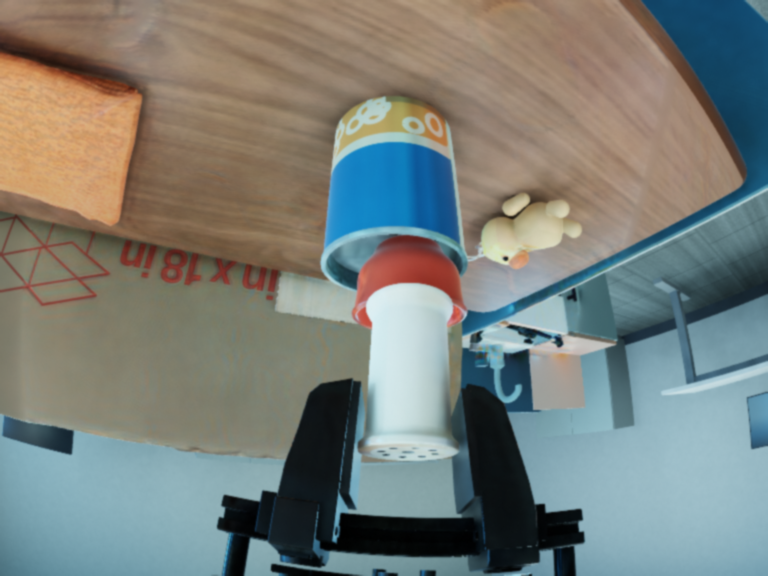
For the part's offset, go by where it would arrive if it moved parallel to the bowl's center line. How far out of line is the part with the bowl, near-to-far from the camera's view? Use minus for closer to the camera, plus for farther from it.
-26.2 mm

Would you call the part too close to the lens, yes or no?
Yes

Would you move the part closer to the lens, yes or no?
No

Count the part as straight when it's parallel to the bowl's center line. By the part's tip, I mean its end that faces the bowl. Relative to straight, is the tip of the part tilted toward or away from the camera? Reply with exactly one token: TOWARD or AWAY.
AWAY

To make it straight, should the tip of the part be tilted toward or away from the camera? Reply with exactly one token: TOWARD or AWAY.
TOWARD

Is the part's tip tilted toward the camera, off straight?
No.
